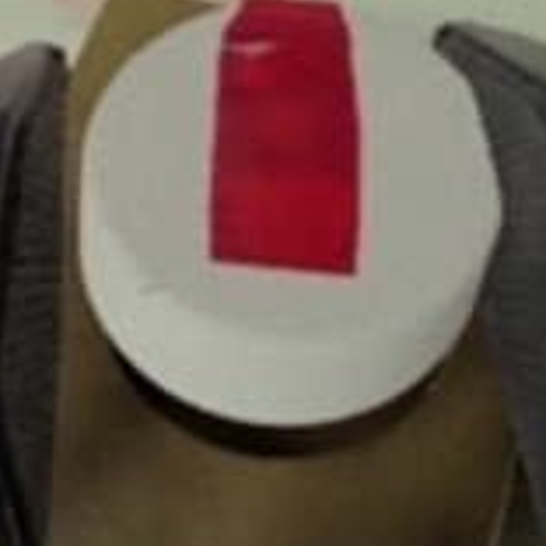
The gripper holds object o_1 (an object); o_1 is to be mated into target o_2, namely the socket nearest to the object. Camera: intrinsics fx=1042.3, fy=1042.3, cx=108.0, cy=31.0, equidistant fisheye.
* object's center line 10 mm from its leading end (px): (293, 179)
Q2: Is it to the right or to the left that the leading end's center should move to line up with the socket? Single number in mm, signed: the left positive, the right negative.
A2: -1
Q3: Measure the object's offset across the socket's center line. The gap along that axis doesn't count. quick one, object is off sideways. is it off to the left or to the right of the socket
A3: to the left
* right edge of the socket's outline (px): (470, 299)
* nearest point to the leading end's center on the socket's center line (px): (293, 229)
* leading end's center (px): (284, 233)
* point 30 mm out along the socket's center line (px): (306, 146)
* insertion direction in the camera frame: [0.09, 0.56, 0.82]
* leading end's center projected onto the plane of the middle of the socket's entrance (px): (277, 278)
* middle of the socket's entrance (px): (285, 273)
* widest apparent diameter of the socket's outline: 372 px
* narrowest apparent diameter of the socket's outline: 344 px
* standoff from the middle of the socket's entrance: 12 mm
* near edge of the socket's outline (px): (253, 456)
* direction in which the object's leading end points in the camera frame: [0.06, 0.66, 0.75]
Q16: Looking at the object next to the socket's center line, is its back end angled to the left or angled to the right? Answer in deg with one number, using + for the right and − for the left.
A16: 0.5
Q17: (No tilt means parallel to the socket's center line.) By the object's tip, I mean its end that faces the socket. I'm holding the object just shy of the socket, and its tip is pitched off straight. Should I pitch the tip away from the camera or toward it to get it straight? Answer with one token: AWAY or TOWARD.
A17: AWAY
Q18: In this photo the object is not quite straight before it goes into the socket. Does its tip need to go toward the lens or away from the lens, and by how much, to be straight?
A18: Away from the lens, 7.0°
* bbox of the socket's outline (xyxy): [97, 112, 469, 457]
